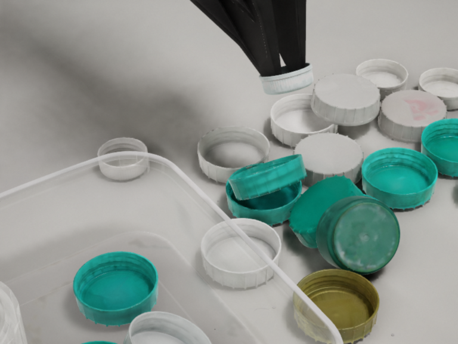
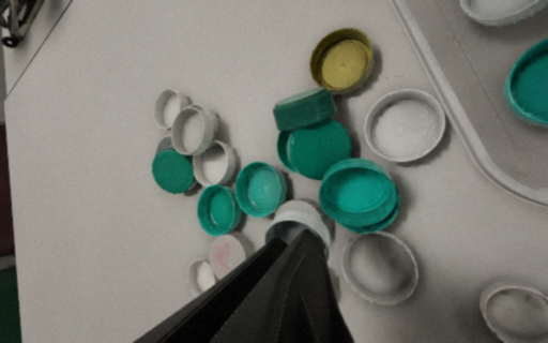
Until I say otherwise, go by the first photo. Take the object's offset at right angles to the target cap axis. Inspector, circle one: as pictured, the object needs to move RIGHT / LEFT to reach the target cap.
Left
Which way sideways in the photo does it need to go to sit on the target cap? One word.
left
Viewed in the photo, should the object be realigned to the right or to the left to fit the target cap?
Left
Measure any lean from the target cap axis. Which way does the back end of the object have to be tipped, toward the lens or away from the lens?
Away from the lens
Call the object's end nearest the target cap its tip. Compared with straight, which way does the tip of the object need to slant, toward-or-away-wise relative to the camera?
Toward the camera
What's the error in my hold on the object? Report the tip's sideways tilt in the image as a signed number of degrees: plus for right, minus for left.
-5.4°
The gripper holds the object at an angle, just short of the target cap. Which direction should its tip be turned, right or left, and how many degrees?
Right, 5.4 degrees
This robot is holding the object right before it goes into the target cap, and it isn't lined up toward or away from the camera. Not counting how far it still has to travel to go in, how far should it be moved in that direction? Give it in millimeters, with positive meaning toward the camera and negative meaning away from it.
-5 mm
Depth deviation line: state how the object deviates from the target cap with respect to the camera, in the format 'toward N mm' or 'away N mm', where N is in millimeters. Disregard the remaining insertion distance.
toward 5 mm
